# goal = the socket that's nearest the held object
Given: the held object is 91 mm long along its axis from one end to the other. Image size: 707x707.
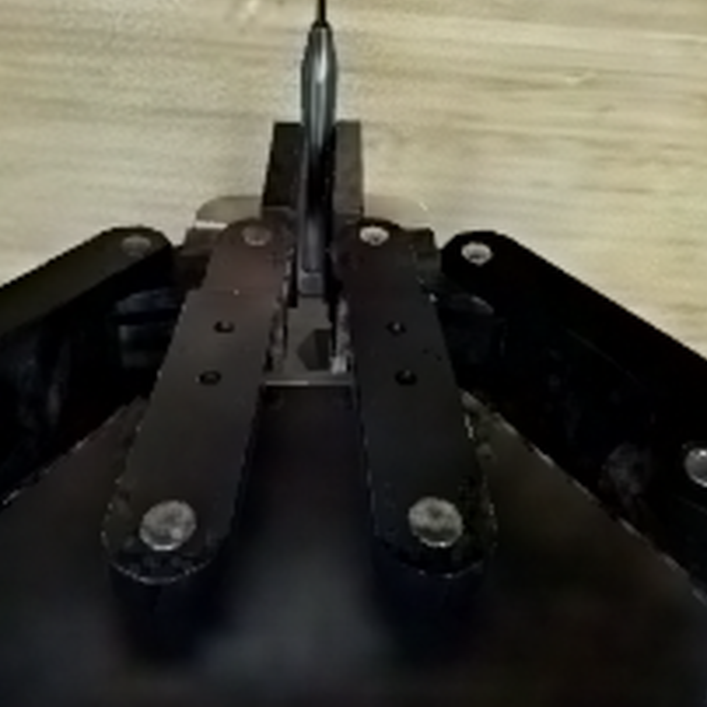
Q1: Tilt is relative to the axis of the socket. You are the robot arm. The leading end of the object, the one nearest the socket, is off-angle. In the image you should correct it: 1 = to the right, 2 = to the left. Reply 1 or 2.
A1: 1
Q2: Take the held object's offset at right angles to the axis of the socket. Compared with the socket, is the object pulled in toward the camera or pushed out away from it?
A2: Pulled in
